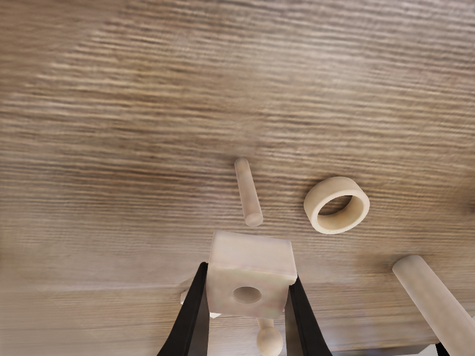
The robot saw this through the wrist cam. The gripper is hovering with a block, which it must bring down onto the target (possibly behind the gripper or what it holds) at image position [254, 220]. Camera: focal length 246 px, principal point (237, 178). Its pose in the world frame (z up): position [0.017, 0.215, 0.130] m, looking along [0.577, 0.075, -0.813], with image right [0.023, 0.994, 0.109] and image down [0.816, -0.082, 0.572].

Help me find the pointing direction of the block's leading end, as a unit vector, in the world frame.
[0.05, 0.14, -0.99]
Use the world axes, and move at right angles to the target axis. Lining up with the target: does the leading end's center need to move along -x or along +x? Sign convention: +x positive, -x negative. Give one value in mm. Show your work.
Move right ≈ 6.2 mm, along [-0.14, 0.99, 0.00]
Move farther from the camera ≈ -2.7 mm, along [0.99, 0.14, 0.00]
x: 6.2 × -0.14 + -2.7 × 0.99 = -3.5 mm
Answer: -3.5
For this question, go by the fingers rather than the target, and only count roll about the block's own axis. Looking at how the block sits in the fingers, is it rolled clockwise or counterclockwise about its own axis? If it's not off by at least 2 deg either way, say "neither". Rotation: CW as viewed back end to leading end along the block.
Clockwise
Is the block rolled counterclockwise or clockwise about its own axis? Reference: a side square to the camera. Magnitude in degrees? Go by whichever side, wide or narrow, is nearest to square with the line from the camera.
Clockwise, 9 deg
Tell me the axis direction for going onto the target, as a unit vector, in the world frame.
[0.00, 0.00, -1.00]
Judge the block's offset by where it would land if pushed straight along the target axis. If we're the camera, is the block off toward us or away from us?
away from us
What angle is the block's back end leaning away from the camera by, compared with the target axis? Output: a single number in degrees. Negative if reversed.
-4
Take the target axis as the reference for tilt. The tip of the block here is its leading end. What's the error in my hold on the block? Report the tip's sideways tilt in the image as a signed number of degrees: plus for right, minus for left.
8°
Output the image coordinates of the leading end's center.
(247, 259)
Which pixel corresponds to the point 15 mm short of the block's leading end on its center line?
(247, 293)
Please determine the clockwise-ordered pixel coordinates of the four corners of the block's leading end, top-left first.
(213, 229), (292, 239), (275, 285), (207, 276)
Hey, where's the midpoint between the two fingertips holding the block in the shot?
(249, 273)
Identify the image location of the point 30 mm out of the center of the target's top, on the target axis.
(267, 280)
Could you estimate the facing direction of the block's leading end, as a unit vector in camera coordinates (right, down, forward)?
[0.04, -0.54, 0.84]
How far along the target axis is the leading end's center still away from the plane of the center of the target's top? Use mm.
17.9 mm
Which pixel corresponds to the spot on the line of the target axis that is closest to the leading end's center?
(261, 252)
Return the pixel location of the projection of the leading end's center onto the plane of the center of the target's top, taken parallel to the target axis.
(241, 227)
